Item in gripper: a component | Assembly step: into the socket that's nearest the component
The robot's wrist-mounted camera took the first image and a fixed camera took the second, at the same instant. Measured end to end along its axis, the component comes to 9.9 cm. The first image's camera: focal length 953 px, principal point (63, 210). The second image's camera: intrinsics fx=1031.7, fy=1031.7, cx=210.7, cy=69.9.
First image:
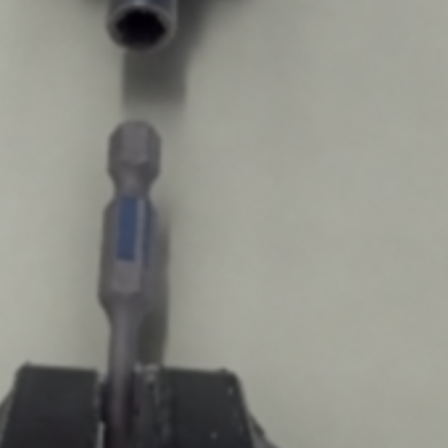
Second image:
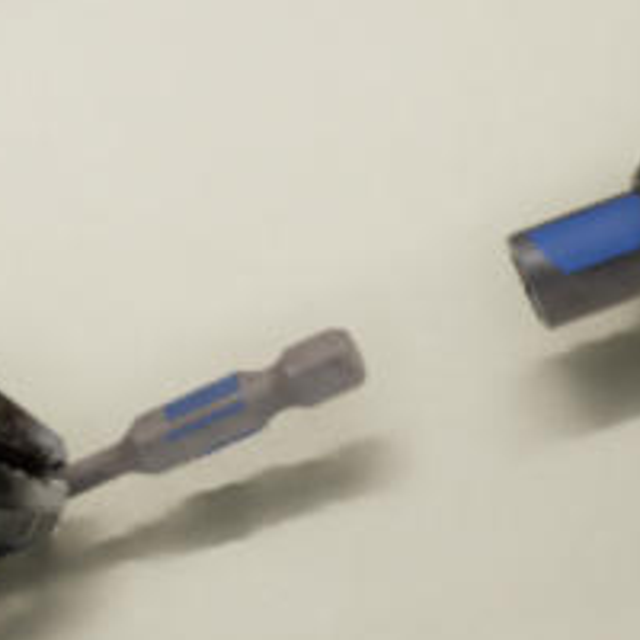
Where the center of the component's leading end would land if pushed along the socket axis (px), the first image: (142, 32)
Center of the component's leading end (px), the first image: (135, 131)

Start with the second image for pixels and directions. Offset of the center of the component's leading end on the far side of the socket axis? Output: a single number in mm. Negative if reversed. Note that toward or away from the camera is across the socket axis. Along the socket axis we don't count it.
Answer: 0.3
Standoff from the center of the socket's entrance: 19.1 mm
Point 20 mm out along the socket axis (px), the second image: (344, 350)
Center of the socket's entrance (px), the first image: (140, 29)
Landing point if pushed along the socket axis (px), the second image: (527, 289)
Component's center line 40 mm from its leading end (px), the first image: (118, 414)
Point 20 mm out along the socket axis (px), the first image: (133, 133)
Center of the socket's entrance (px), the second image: (525, 284)
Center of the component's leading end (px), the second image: (355, 352)

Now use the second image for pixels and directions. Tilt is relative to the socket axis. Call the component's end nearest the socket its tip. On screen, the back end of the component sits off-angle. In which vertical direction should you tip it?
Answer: Up

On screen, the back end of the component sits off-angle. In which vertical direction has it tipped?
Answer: Down

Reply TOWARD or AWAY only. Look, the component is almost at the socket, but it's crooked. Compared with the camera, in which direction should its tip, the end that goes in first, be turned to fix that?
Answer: AWAY

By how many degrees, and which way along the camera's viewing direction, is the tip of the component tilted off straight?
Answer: 4° toward the camera
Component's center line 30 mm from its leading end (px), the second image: (114, 461)
